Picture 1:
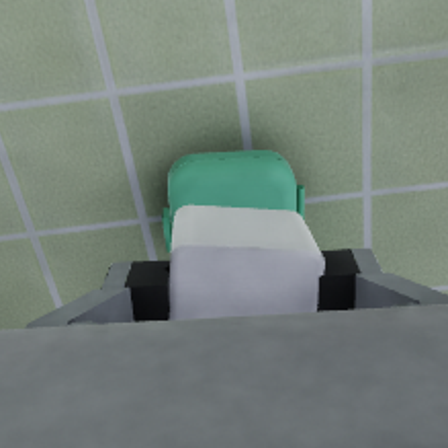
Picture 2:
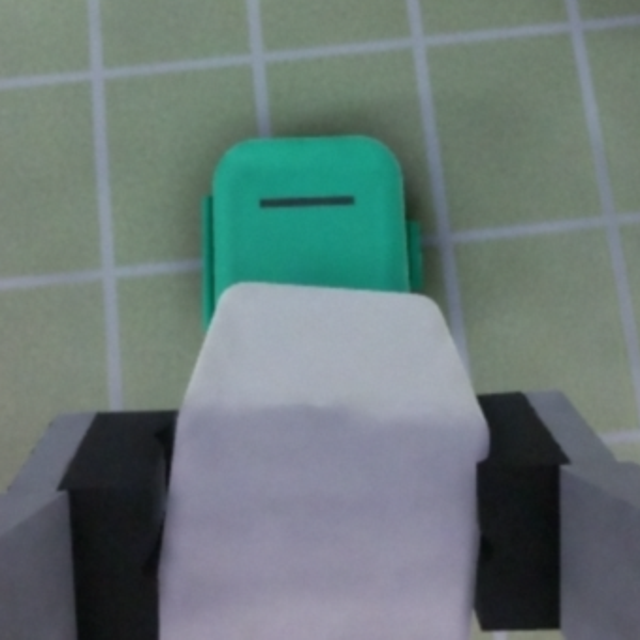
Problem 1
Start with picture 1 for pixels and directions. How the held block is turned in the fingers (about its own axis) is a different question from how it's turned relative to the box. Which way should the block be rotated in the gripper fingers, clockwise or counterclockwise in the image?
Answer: Counterclockwise

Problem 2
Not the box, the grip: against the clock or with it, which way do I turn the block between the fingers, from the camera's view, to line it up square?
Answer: against

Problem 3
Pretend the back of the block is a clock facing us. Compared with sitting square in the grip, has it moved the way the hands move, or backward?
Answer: It has moved the way the hands move, 7°.

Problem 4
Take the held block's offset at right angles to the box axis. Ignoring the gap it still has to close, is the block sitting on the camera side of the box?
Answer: Yes

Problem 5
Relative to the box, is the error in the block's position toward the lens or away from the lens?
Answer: Toward the lens

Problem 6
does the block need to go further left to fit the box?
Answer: no

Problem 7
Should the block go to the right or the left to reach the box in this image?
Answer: The right

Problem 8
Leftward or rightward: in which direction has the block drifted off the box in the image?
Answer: Leftward

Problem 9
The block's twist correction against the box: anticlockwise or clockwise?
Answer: The twist correction is anticlockwise.

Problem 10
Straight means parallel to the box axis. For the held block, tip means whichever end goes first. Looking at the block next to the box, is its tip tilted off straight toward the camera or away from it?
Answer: Its tip is tilted off away from the camera.
